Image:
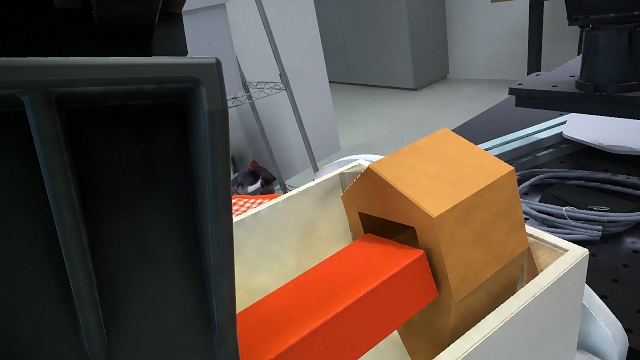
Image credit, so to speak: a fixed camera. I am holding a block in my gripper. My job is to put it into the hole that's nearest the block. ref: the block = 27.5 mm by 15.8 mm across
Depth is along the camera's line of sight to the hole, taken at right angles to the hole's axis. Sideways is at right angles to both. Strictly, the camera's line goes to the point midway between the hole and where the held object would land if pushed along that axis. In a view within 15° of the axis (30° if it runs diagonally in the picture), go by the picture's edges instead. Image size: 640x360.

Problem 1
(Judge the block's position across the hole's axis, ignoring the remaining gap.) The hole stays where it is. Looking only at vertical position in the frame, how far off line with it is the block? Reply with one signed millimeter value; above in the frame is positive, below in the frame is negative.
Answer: -7.0 mm
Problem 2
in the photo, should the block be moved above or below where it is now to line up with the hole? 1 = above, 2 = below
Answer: 1
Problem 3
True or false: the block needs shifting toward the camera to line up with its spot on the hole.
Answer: False
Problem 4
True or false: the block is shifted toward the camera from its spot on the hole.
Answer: True
